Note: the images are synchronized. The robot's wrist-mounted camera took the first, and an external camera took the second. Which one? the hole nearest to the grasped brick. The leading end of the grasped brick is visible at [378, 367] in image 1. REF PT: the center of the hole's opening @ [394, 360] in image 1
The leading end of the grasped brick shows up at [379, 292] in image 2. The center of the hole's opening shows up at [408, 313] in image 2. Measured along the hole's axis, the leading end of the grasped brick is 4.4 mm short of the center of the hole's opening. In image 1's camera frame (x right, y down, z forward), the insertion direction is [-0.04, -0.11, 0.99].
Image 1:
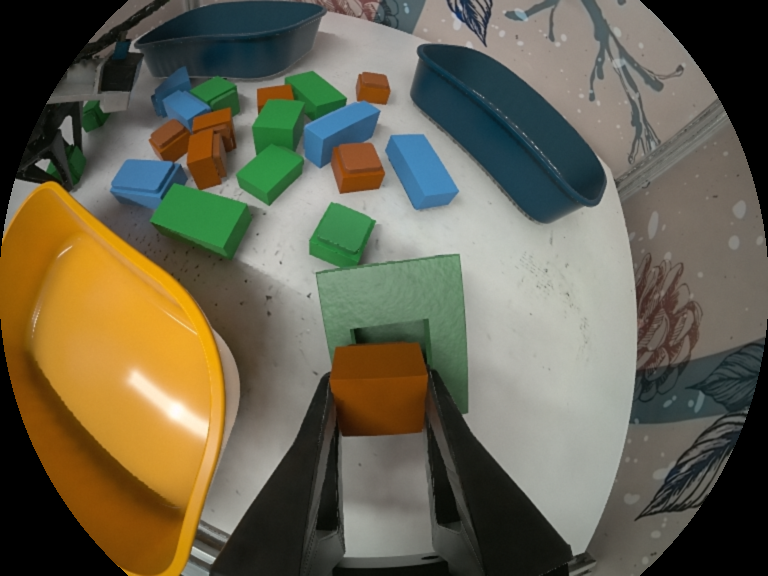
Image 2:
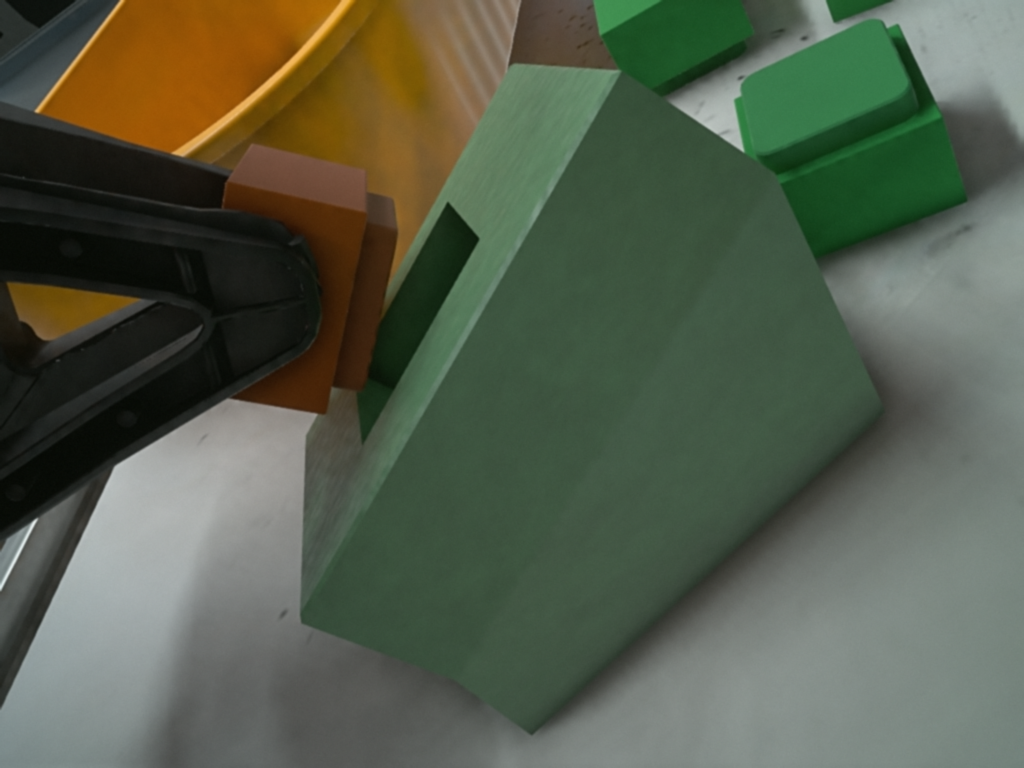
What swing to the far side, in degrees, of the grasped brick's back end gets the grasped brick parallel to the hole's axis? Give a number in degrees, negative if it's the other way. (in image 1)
-16.5
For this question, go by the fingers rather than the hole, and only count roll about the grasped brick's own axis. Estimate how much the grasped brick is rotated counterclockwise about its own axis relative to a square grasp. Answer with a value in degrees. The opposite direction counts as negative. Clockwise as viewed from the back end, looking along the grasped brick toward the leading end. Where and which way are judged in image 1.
0.0
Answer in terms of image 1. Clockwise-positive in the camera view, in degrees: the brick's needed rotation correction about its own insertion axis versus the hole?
-4.7°
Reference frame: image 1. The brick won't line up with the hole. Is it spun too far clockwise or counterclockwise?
It's spun 4.7° too far clockwise.
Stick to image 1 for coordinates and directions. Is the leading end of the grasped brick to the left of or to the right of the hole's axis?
Left
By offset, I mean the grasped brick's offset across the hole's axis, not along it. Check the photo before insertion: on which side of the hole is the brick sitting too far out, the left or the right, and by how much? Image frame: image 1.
The left, 7.1 mm
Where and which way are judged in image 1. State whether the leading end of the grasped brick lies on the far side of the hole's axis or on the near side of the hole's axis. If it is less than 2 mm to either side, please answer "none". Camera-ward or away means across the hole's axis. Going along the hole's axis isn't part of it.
none
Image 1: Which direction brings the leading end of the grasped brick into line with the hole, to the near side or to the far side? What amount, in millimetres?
Near side, 0.5 mm
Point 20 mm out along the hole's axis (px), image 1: [398, 380]
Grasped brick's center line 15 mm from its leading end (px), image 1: [379, 392]
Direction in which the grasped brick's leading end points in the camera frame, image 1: [-0.05, -0.39, 0.92]
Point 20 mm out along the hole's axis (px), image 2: [290, 252]
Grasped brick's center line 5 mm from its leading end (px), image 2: [348, 285]
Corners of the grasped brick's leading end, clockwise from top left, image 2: [393, 194], [399, 233], [362, 399], [362, 338]
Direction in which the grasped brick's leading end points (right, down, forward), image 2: [0.96, 0.18, 0.23]
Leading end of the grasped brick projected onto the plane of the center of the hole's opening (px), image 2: [403, 304]
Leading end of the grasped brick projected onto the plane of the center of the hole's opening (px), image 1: [378, 363]
